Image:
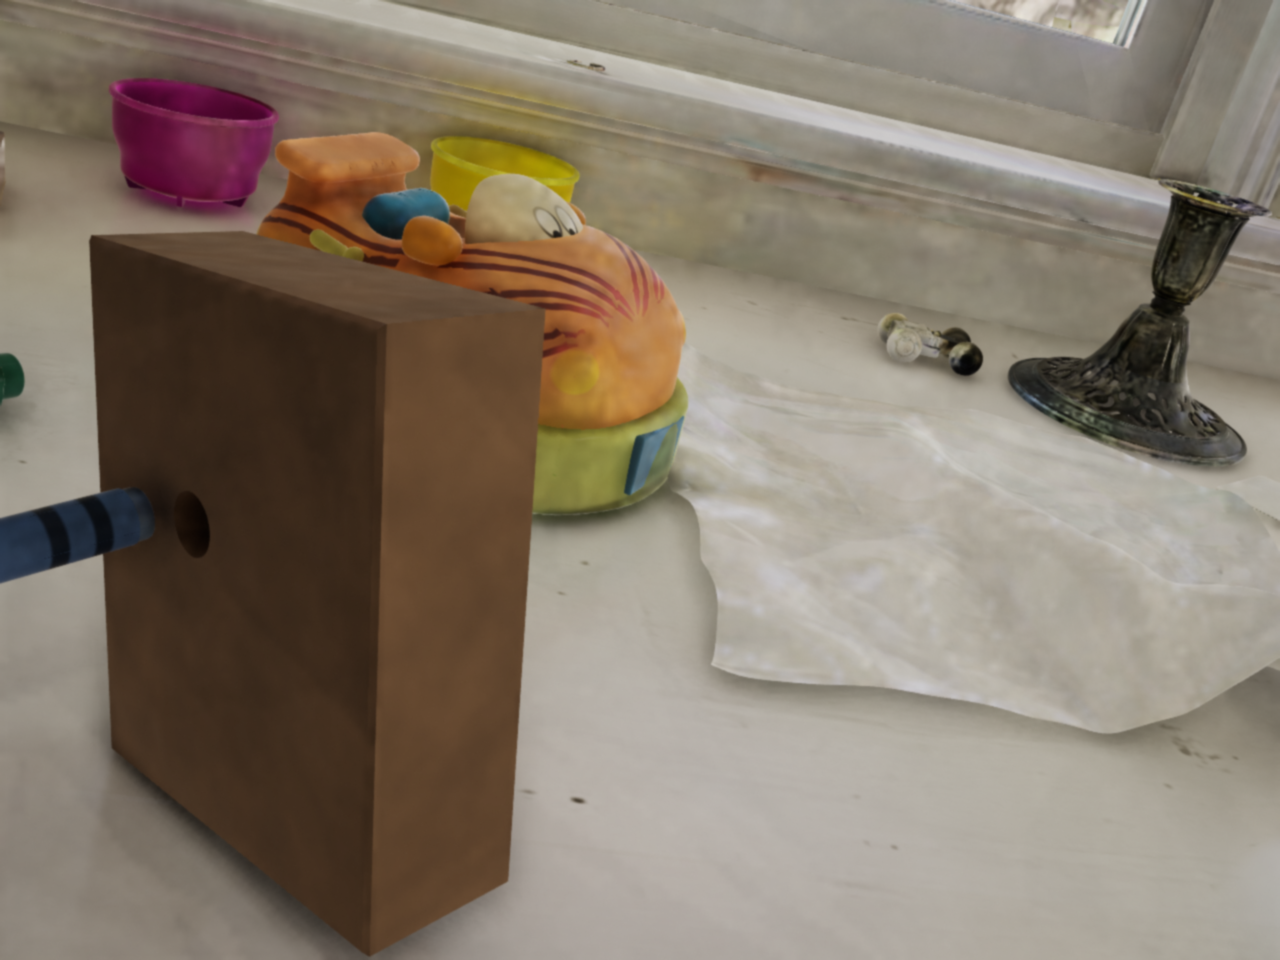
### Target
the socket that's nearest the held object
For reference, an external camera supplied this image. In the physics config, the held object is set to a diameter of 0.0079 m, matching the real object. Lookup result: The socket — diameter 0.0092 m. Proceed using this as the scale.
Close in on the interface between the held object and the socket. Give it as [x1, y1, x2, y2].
[0, 380, 330, 710]
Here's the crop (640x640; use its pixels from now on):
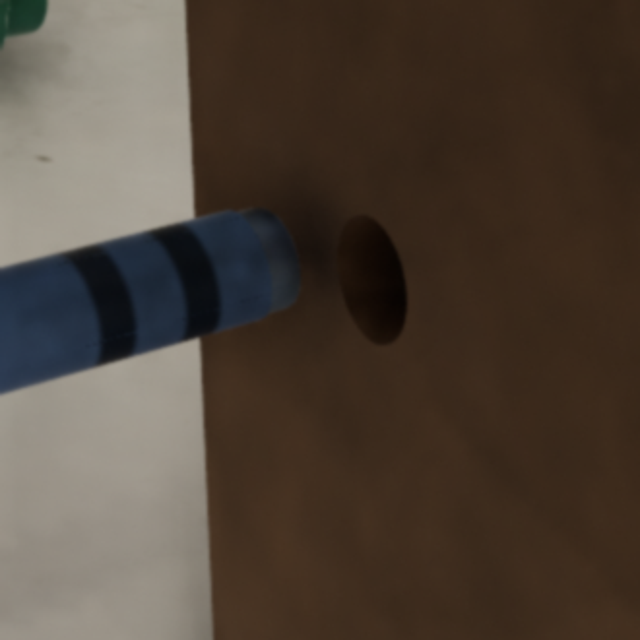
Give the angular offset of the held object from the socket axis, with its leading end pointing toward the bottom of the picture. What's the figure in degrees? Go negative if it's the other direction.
-4
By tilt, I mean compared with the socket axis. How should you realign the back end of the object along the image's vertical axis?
Tilt it up
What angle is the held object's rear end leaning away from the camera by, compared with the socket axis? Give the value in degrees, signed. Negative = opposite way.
1
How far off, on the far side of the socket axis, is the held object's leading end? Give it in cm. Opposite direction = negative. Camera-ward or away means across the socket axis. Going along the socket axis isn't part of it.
0.71
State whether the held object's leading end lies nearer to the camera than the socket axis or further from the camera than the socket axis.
further
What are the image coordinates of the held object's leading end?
[276, 256]
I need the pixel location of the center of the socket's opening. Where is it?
[371, 280]
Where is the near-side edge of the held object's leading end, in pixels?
[300, 251]
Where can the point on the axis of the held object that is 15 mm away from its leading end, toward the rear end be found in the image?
[62, 314]
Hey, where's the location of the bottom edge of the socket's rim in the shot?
[386, 345]
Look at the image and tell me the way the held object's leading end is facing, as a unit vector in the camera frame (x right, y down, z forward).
[0.66, -0.24, 0.72]
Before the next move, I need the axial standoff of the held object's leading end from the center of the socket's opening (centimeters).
0.28 cm
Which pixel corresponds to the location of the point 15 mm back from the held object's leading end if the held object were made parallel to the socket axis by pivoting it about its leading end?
[59, 299]
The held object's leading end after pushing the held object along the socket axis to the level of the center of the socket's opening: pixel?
[315, 248]
